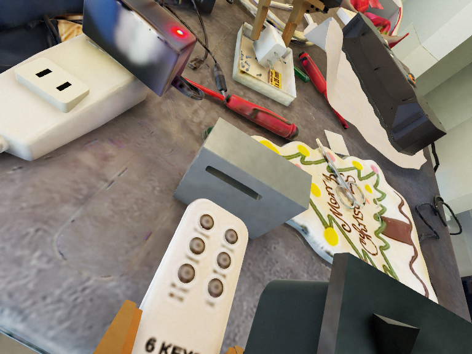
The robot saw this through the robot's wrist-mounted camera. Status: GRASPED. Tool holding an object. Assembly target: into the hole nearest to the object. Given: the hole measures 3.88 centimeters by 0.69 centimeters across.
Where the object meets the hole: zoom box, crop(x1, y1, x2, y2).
crop(70, 84, 340, 354)
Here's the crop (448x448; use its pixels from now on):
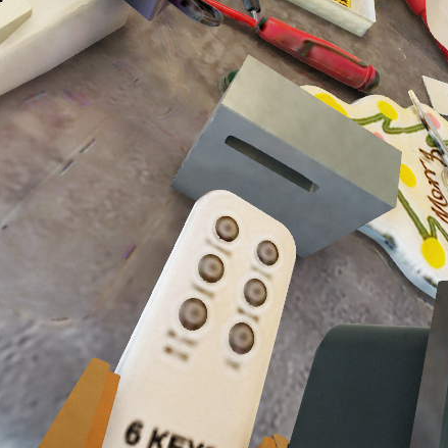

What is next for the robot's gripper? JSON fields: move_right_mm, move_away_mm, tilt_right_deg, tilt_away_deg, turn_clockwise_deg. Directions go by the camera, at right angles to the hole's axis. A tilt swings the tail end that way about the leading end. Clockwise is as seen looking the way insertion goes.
{"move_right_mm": 0.5, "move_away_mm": 0.3, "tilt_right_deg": -1, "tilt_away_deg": 0, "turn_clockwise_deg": -7}
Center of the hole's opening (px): (273, 164)
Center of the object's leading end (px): (254, 209)
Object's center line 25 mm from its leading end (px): (229, 280)
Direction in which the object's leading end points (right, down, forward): [0.26, -0.73, 0.63]
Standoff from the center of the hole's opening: 20.5 mm
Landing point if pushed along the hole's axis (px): (272, 163)
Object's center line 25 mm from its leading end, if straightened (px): (228, 279)
